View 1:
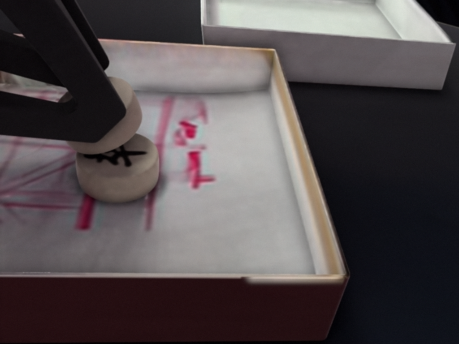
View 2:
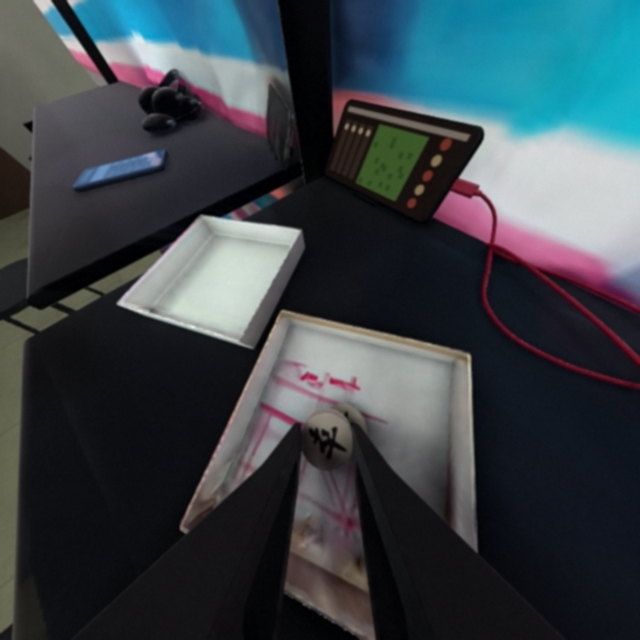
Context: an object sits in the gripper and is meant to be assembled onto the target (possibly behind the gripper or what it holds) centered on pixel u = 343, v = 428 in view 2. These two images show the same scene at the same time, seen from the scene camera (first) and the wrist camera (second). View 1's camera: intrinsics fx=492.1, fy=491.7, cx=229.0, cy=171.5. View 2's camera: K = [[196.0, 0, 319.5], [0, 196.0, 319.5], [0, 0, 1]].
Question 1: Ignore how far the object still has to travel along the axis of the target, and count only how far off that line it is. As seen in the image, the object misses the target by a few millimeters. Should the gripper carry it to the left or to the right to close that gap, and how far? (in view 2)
To the right, 8.8 mm

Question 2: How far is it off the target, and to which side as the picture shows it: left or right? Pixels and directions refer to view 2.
8.8 mm to the left

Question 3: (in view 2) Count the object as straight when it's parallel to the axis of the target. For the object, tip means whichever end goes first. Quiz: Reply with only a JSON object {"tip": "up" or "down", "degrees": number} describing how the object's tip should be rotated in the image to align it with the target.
{"tip": "down", "degrees": 18}

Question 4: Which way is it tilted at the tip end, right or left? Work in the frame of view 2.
left

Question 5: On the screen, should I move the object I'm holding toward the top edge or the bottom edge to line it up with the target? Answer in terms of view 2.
top
